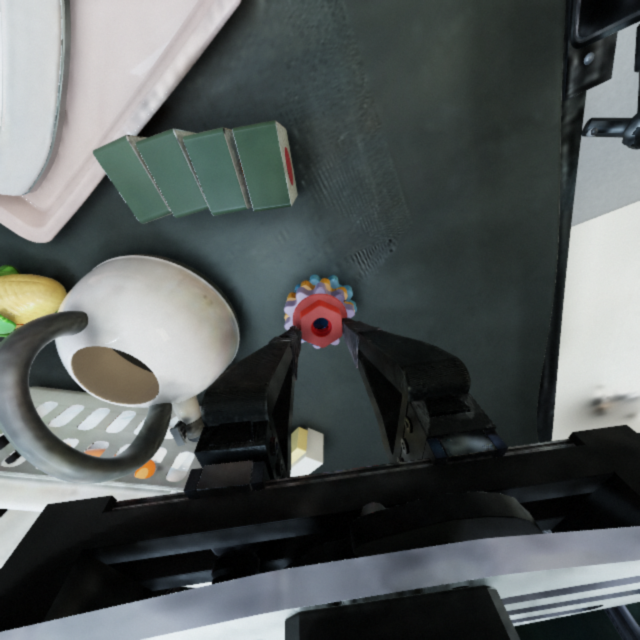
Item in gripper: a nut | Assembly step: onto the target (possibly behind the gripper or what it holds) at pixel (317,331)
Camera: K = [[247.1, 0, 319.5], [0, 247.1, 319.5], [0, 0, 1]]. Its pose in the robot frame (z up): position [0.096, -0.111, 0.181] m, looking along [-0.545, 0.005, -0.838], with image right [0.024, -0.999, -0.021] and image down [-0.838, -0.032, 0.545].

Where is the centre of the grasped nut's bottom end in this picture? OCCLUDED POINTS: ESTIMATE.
x=320, y=319
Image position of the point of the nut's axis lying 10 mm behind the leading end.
x=321, y=325
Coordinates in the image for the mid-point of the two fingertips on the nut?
x=321, y=326
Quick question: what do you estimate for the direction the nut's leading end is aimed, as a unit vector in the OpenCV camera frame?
[-0.07, -0.38, 0.92]
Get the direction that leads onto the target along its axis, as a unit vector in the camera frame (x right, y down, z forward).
[0.02, -0.54, 0.84]
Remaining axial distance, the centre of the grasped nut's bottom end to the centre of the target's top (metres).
0.0057 m
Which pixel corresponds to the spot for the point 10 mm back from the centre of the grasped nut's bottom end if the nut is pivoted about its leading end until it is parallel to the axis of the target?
x=319, y=328
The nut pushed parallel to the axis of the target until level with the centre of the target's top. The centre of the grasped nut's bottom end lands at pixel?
x=320, y=314
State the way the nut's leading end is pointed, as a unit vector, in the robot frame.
[-0.19, 0.09, -0.98]
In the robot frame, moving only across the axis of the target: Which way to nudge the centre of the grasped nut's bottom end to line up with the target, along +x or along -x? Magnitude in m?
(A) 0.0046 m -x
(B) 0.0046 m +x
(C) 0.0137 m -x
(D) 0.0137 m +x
C
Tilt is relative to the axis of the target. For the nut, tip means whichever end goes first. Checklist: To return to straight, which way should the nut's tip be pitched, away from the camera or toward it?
The tip should be pitched 11° toward the camera.
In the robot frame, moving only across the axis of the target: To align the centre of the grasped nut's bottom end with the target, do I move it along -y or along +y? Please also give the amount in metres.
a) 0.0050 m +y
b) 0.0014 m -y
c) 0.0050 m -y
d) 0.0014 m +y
d
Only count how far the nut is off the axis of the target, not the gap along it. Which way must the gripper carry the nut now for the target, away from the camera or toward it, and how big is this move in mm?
Away from the camera, 13.8 mm.
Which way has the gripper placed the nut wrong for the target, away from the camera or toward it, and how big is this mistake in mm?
Toward the camera, 13.8 mm.
